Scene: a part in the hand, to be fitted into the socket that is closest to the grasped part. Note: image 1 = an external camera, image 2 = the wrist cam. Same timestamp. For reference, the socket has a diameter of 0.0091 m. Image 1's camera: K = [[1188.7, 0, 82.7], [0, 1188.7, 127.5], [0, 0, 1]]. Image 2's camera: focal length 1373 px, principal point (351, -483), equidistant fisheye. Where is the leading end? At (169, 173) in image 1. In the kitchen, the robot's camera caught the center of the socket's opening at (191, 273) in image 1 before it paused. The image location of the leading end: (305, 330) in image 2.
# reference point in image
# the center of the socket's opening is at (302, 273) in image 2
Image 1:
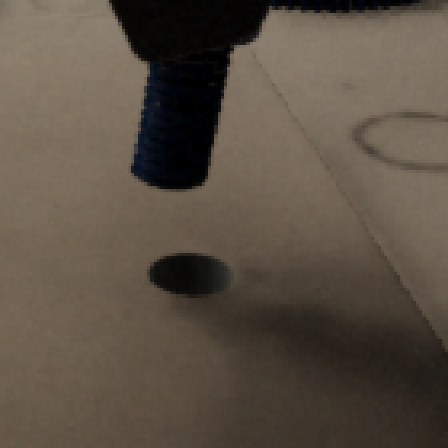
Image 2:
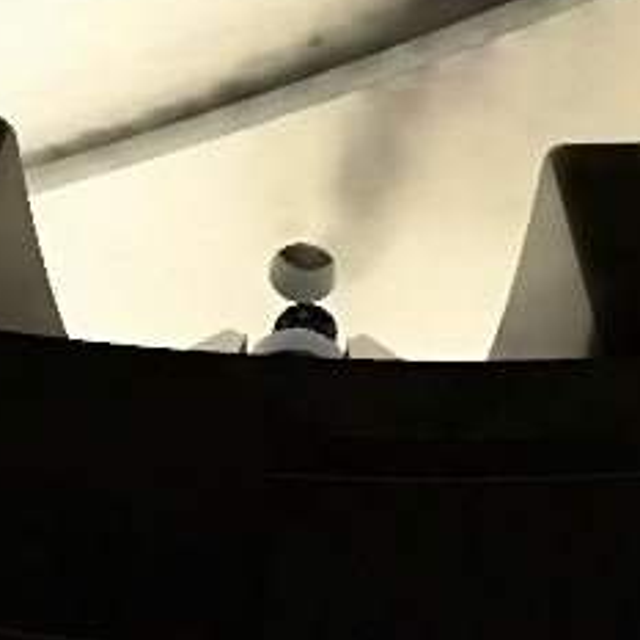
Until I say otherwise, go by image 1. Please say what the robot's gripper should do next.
Tilt the part's tail end 8 degrees to the left and 2 degrees away from the viewer, pivoting on its leading end. Shift the part 3 mm to the right and 1 mm away from the viewer. Then slide it straight in.
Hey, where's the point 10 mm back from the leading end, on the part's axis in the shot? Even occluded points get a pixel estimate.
(185, 87)
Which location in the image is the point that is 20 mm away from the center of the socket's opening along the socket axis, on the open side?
(196, 105)
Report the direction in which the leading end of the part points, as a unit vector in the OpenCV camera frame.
[-0.13, 0.89, 0.44]
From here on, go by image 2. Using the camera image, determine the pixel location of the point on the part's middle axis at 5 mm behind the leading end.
(303, 343)
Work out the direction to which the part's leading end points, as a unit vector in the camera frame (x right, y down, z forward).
[0.03, 0.26, 0.97]
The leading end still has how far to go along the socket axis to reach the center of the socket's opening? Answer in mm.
13 mm
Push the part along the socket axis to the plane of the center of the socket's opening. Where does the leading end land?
(312, 289)
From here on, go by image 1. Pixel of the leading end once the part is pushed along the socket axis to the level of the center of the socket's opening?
(167, 275)
